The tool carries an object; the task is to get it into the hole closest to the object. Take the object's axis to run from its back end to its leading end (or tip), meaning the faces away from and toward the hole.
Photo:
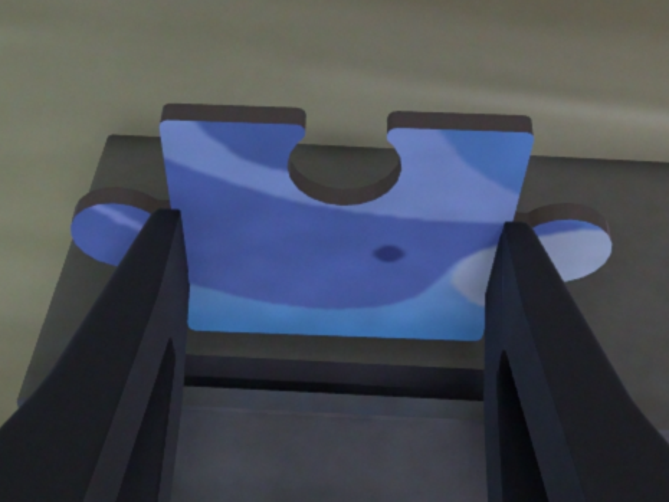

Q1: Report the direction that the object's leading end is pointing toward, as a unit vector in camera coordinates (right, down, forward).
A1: [-0.01, 0.58, 0.82]

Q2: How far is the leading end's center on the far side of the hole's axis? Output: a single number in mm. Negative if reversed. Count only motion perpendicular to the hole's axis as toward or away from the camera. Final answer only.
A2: +2

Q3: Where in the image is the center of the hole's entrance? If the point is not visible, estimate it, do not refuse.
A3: [357, 378]

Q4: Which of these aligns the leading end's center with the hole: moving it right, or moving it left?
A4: Right

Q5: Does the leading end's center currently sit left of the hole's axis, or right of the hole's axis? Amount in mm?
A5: 4 mm left

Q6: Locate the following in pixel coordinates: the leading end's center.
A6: [335, 327]

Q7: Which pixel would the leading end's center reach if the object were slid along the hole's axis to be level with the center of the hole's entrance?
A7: [332, 368]

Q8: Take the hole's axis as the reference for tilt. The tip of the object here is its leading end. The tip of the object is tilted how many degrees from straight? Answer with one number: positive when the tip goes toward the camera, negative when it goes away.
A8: -14°

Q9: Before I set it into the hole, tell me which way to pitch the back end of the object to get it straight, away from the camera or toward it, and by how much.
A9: Away from the camera by 14°

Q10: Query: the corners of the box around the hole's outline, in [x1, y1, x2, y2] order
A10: [112, 350, 601, 407]

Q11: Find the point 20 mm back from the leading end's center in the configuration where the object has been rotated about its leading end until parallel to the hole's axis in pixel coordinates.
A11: [343, 208]
